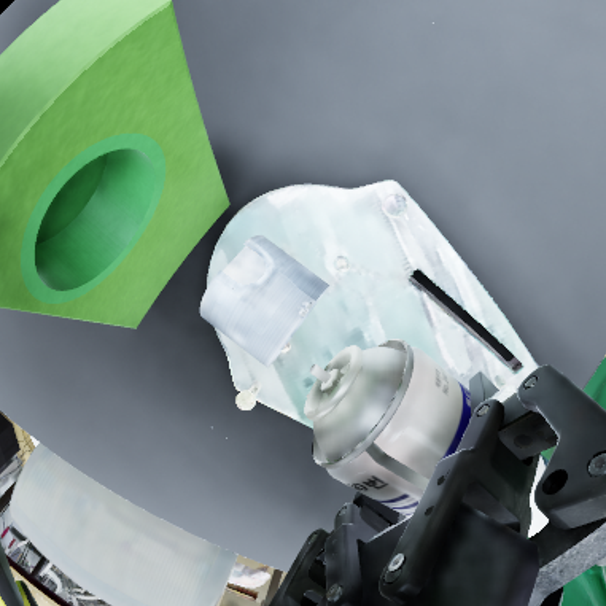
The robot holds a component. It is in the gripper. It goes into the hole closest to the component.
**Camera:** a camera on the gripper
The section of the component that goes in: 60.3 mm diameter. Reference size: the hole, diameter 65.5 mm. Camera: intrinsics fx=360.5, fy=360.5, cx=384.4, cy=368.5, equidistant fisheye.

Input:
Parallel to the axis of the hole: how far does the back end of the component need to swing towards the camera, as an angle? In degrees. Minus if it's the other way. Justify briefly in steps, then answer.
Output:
Leading end at (311, 367)
50 mm back along its center line: (410, 436)
If it were straight, that would be at (415, 441)
The difference has a component of 6.4 px away from the camera
At about 1.0 px/mm, that's 6.4 / 1.0 = 6.4 mm
Its back end leans asin(6.4 / 50) = 7° that way, so its leading end points towards the camera
Final answer: 7
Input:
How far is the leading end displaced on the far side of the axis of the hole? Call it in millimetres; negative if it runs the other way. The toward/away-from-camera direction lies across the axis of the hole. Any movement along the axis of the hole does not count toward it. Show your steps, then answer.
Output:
Leading end at (311, 367), hole at (98, 222)
Gap along the axis ≈ 107.6 mm
Pushed straight in, it lands at (108, 208)
Its miss has a component of 1.0 px towards the camera
Scale that way ≈ 1.31 px/mm
Offset = 1.0 / 1.31 = 0.8 mm
Final answer: -0.8
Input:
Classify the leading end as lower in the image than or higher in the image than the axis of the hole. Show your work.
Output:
Leading end at (311, 367), hole at (98, 222)
Gap along the axis ≈ 107.6 mm
Pushed straight in, it lands at (108, 208)
Its miss has a component of 16.9 px up in the image
Scale that way ≈ 2.51 px/mm
Offset = 16.9 / 2.51 = 6.7 mm
Final answer: Higher
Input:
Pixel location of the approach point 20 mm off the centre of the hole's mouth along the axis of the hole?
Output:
(127, 247)
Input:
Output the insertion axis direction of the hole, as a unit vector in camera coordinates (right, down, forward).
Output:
[-0.77, -0.59, -0.24]
